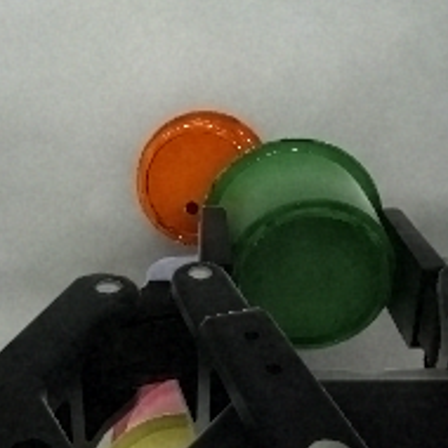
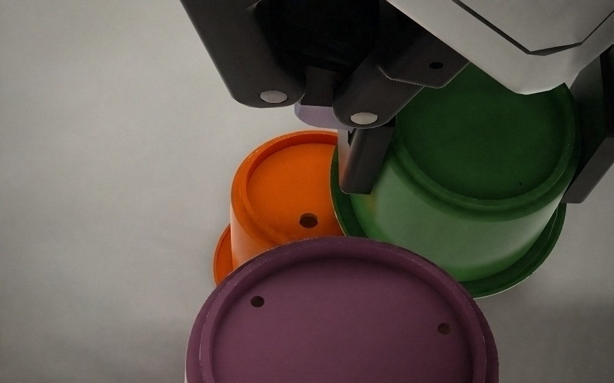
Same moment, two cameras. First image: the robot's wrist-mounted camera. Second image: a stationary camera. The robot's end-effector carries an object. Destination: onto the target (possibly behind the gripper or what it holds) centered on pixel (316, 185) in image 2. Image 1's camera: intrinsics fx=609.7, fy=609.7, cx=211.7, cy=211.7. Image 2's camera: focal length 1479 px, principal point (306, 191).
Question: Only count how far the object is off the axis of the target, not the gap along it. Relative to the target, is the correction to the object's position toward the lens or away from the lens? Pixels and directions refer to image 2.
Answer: Away from the lens
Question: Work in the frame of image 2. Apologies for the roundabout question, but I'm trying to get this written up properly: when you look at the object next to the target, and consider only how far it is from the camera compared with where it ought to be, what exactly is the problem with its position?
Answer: It's too close to the camera
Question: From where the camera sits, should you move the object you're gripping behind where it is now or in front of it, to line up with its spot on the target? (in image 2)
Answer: Behind
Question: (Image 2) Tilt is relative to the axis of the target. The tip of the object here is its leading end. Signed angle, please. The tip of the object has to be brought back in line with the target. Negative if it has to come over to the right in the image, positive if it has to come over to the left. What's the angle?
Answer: -7°
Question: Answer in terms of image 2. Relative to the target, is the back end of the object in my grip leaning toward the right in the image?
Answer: Yes
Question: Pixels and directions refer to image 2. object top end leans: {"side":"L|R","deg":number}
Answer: {"side":"R","deg":7}
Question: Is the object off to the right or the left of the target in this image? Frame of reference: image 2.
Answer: The right
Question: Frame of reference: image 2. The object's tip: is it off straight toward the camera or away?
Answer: Away, by 17°.
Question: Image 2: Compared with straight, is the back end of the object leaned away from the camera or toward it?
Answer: Toward the camera
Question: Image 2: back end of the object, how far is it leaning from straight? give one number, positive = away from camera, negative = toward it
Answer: -17°
